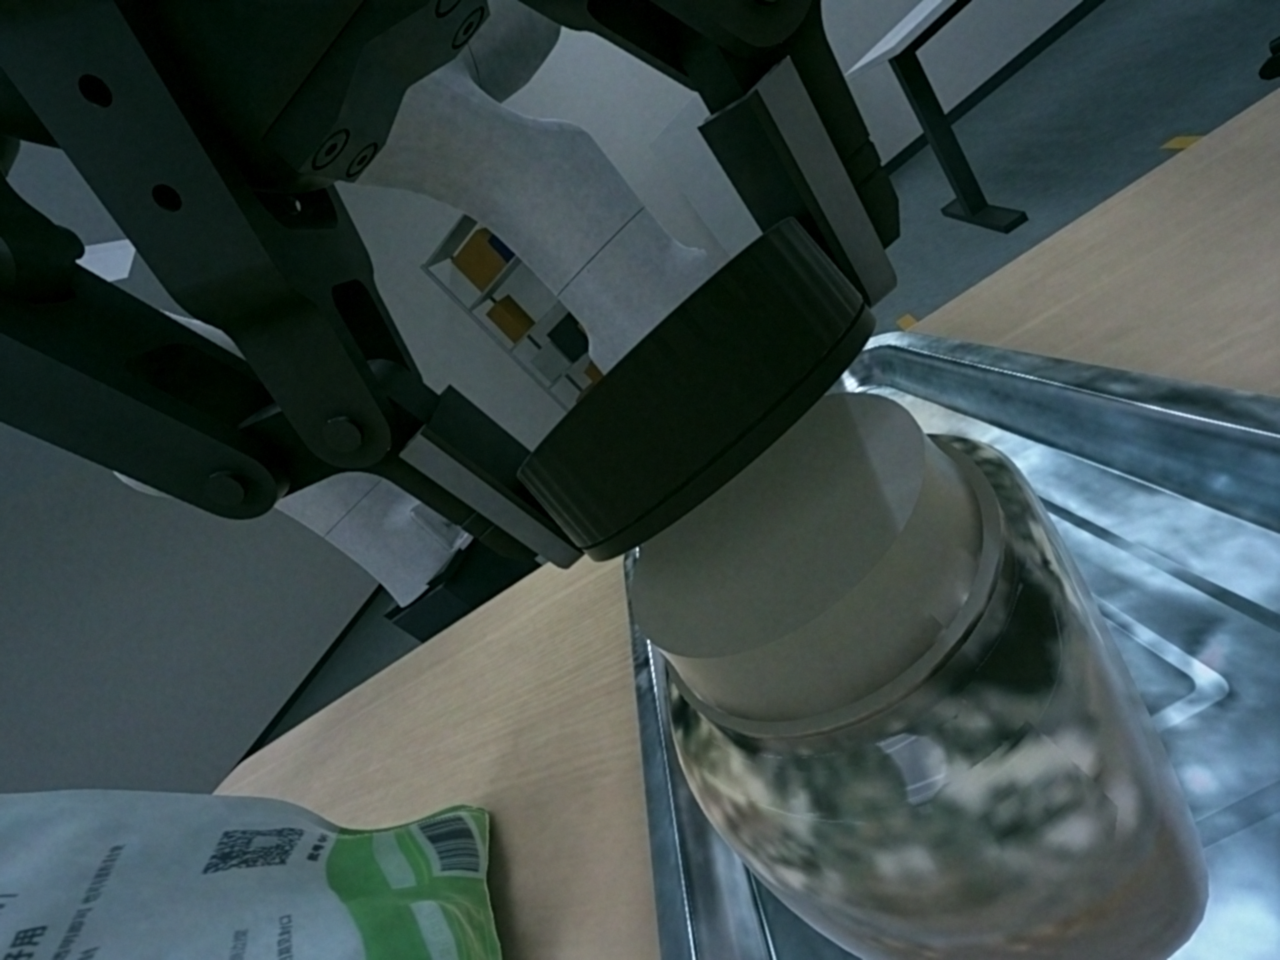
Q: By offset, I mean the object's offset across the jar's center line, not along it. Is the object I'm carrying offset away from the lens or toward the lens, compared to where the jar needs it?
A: It's offset away from the lens.
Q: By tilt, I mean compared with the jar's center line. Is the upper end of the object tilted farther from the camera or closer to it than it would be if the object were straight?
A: farther
